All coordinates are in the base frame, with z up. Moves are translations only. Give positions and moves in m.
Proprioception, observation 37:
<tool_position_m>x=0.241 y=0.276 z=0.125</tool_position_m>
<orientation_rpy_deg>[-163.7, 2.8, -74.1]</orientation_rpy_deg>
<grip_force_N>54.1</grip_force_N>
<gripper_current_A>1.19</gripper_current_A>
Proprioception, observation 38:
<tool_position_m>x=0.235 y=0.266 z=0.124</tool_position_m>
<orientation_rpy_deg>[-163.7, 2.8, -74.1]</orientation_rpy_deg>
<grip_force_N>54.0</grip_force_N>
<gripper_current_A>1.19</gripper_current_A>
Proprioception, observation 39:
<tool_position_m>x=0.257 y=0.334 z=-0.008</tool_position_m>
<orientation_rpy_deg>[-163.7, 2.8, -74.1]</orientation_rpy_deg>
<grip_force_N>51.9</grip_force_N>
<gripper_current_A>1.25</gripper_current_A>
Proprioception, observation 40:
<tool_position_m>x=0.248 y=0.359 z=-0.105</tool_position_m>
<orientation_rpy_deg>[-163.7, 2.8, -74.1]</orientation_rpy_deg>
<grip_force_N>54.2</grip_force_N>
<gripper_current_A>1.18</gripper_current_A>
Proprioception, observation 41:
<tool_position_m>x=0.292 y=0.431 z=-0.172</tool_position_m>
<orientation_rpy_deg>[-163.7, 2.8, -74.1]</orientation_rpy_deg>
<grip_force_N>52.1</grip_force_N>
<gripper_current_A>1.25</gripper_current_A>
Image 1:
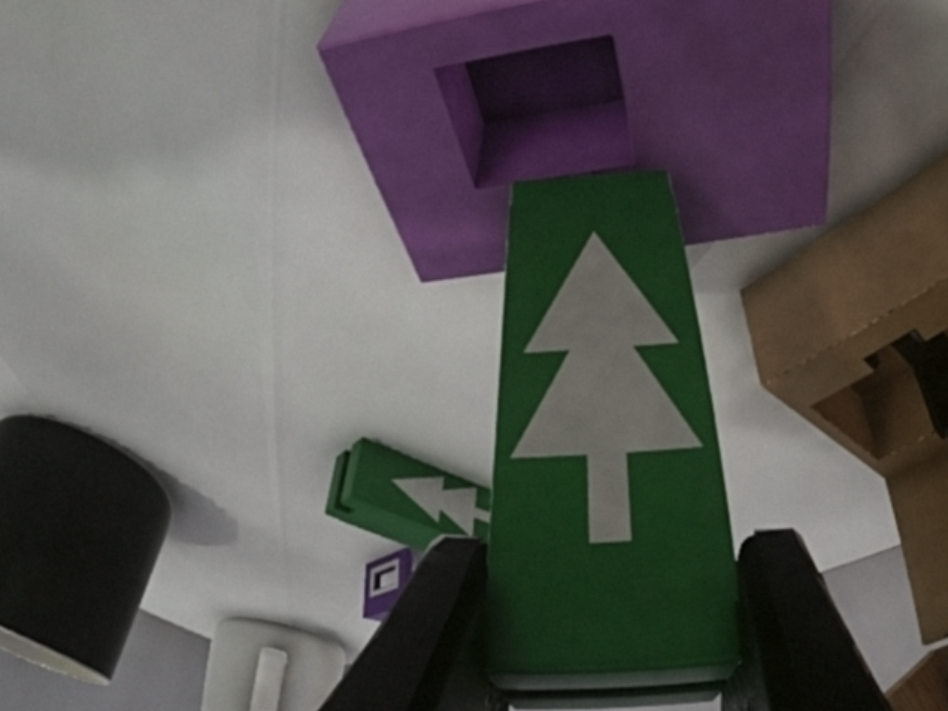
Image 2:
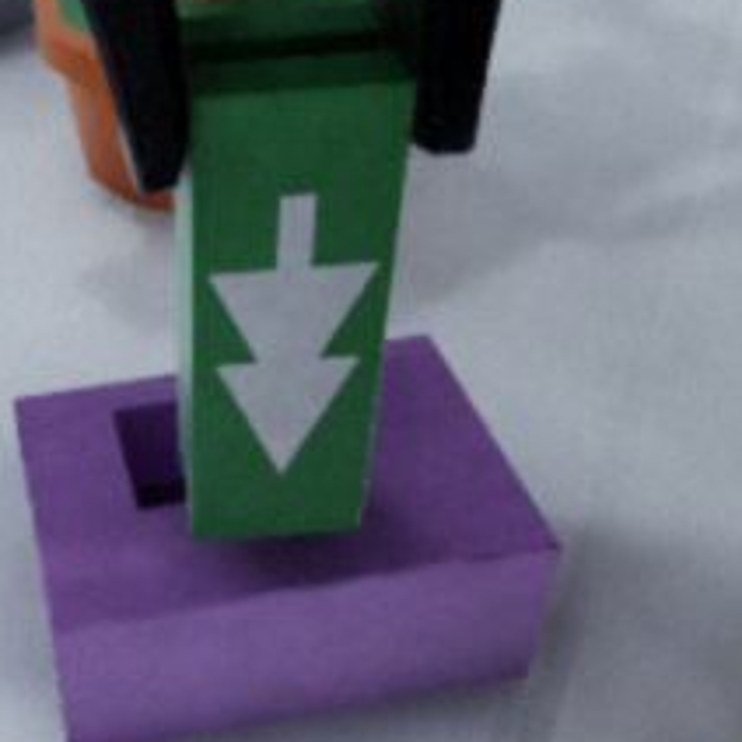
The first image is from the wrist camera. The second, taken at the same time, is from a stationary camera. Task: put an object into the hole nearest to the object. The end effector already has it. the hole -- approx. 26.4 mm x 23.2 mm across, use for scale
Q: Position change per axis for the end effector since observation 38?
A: x=0.057 y=0.165 z=-0.296

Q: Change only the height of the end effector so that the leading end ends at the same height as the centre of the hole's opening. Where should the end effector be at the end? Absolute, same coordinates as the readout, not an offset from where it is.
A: x=0.292 y=0.431 z=-0.178

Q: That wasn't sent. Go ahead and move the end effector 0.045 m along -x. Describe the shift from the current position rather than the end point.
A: x=-0.045 y=0.000 z=0.000
